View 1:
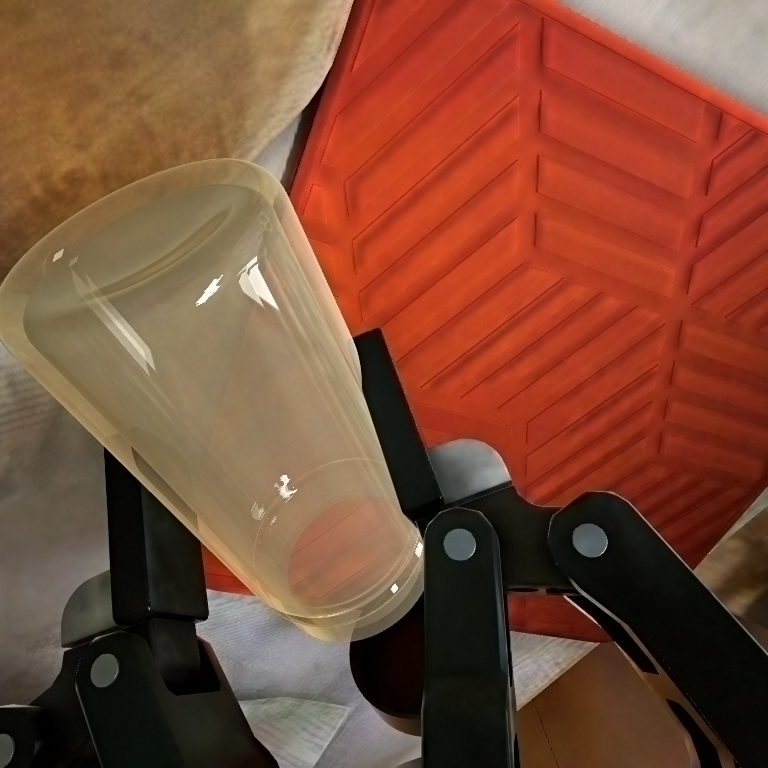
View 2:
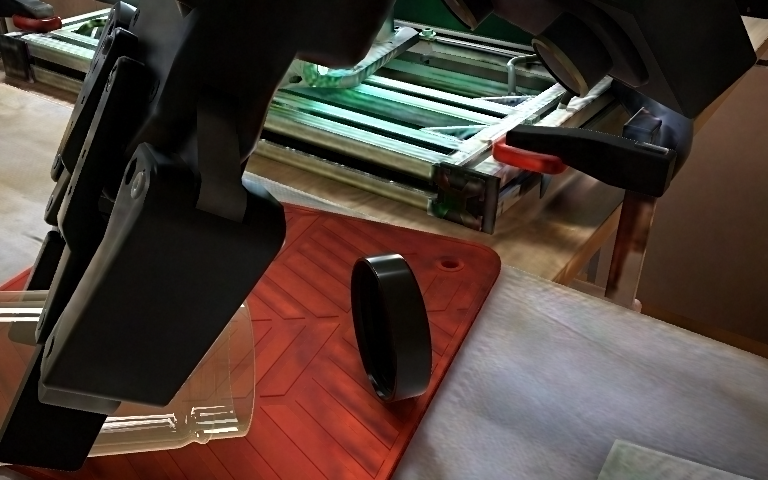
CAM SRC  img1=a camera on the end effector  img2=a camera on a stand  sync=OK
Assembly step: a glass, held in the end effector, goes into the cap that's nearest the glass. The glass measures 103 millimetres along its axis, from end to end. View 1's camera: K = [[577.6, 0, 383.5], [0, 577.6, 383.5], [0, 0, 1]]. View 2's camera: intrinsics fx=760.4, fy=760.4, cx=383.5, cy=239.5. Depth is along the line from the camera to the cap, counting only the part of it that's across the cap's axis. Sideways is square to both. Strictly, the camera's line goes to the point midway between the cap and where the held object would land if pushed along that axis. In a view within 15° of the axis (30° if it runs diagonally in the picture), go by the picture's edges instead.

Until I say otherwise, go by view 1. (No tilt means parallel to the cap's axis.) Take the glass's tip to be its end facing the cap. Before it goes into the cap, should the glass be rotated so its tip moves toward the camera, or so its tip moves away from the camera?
It should be rotated so its tip moves toward the camera.

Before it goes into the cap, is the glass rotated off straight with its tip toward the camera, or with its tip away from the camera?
It's rotated with its tip away from the camera.

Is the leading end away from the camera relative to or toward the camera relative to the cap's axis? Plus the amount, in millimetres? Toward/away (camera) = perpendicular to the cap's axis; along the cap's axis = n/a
0 mm
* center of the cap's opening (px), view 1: x=422, y=635
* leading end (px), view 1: x=354, y=557
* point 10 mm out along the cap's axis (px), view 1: x=412, y=617
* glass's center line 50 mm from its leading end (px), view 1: x=276, y=444
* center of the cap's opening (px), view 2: x=371, y=329
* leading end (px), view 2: x=240, y=362
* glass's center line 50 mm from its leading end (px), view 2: x=66, y=372
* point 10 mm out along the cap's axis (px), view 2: x=343, y=335
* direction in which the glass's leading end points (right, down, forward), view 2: [0.93, 0.00, 0.37]
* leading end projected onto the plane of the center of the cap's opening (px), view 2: x=377, y=335
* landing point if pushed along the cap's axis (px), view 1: x=406, y=647

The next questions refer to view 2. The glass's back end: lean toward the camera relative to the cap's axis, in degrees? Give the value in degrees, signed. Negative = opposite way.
6

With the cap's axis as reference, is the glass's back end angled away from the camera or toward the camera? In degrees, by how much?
toward, 6°
